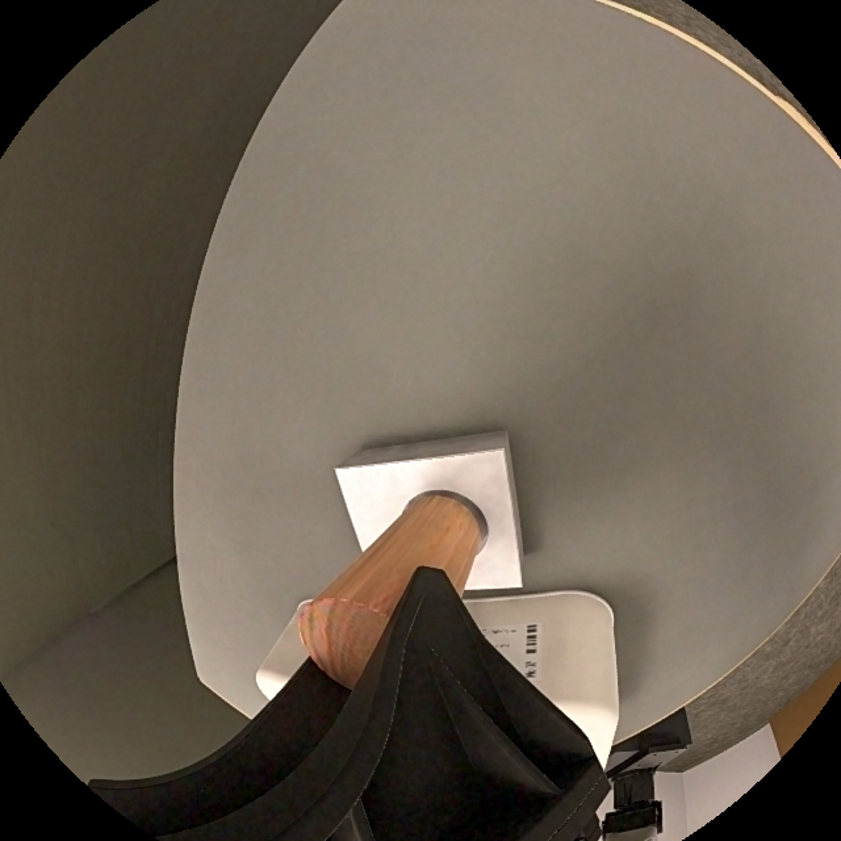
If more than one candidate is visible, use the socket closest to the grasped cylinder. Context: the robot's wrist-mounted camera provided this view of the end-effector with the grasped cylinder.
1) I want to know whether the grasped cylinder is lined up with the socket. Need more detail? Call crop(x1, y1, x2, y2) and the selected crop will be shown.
crop(250, 440, 620, 810)
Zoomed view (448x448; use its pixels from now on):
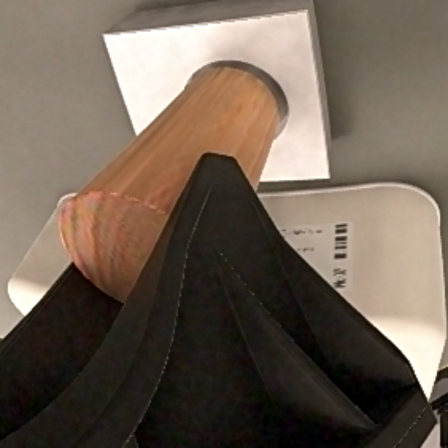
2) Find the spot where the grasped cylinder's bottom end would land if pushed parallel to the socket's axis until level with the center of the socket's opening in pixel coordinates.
(232, 107)
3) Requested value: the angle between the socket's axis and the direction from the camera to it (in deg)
36
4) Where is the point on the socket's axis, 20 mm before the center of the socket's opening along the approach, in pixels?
(223, 134)
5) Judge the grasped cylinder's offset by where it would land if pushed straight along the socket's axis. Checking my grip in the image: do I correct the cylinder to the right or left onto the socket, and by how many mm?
Right, 1.1 mm
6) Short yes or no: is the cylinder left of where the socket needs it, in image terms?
Yes
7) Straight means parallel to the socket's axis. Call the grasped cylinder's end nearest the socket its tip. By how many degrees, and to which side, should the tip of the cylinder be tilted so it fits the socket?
4° to the left
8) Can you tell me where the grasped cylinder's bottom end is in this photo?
(229, 114)
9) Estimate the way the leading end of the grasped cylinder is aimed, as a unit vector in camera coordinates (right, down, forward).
[0.30, -0.11, 0.95]
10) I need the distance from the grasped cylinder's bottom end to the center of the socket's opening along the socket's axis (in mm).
5.7
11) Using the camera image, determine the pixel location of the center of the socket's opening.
(234, 108)
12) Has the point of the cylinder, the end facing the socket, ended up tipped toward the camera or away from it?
Away from it
